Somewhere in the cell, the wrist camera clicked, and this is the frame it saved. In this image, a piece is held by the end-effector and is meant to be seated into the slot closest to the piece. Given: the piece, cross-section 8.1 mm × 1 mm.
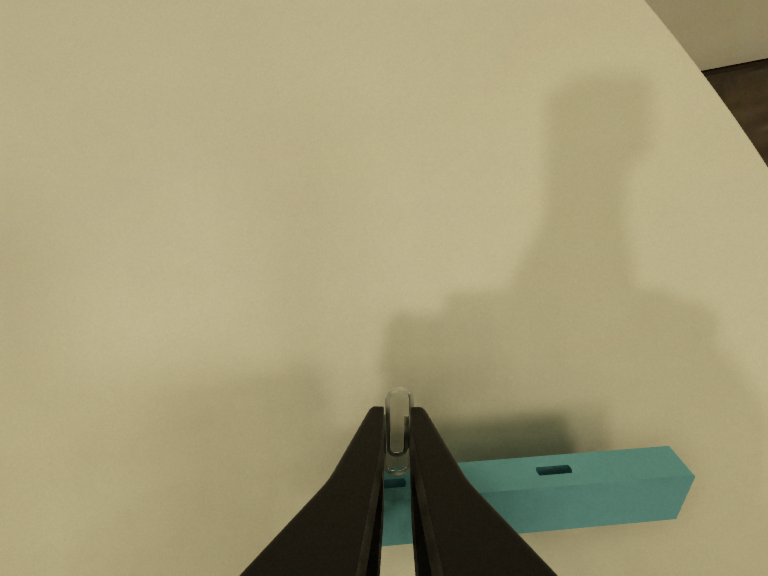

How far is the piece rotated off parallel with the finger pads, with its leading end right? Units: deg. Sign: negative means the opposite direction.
0

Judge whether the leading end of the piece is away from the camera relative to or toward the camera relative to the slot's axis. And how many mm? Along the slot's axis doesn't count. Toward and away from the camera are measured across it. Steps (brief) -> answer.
Leading end at (397, 474), slot at (387, 483)
Gap along the axis ≈ 0.8 mm
Pushed straight in, it lands at (397, 476)
Its miss has a component of 6.9 px away from the camera
Scale that way ≈ 3.21 px/mm
Offset = 6.9 / 3.21 = 2.1 mm
Final answer: 2.1 mm away

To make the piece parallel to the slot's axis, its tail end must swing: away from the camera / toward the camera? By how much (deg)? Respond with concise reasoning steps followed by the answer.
If it were straight, the piece would be seen about 40° from end-on
It's seen about 40° from end-on
Its tail end leans 40 - 40 = 0°
Final answer: 0 degrees

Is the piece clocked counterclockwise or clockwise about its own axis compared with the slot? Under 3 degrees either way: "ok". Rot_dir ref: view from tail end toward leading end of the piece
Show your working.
Across its leading end, its midline runs from (386, 475) to (408, 474)
Matched to the slot, that would run from (386, 475) to (408, 473)
So it's rolled about 1° clockwise
Final answer: ok

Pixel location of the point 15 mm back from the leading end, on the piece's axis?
(397, 432)

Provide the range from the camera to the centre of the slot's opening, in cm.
12.6 cm

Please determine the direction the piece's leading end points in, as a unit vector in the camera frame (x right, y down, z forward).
[0.01, 0.89, 0.45]

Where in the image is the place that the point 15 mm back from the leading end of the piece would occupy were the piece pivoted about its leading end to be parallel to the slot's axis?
(397, 433)
